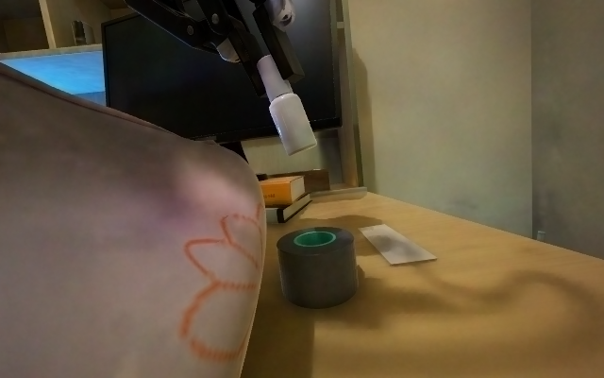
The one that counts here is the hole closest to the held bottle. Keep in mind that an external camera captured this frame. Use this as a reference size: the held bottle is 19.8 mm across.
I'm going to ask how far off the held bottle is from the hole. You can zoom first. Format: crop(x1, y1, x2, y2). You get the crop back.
crop(150, 20, 450, 320)
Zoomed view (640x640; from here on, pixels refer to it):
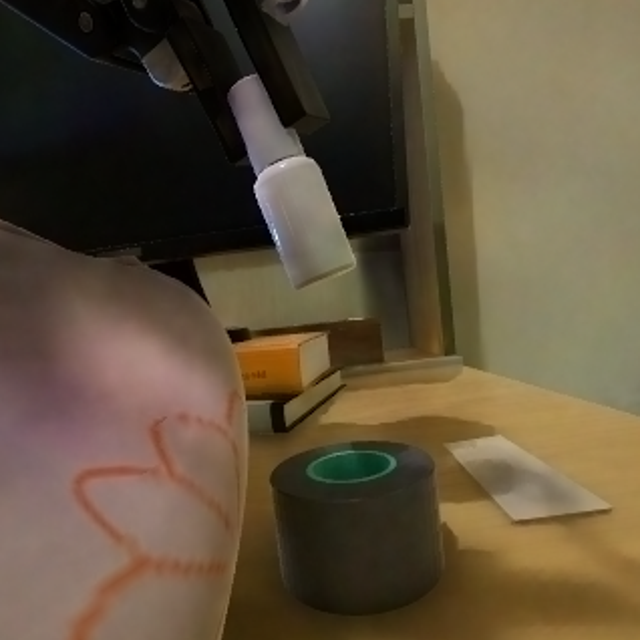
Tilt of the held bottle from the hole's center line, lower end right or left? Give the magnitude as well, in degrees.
right, 15 degrees
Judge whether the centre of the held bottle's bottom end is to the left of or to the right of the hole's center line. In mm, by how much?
left, 1.2 mm
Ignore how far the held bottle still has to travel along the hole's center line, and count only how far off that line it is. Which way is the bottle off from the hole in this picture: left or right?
left
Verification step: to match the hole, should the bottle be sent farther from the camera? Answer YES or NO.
YES
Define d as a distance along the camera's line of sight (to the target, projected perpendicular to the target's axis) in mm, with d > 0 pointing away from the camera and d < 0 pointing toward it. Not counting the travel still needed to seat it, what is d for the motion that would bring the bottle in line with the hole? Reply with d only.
9.1
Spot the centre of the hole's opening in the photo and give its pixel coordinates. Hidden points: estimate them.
(351, 465)
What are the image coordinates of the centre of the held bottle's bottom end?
(326, 279)
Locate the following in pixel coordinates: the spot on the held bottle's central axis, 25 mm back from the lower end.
(293, 197)
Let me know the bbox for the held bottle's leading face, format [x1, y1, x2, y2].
[295, 266, 357, 292]
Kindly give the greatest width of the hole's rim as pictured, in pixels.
79 px
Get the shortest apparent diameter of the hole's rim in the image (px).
27 px
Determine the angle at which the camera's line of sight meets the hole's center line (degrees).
71 degrees
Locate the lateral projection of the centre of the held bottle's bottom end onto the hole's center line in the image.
(330, 281)
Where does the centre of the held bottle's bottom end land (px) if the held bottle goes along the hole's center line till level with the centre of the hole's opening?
(348, 475)
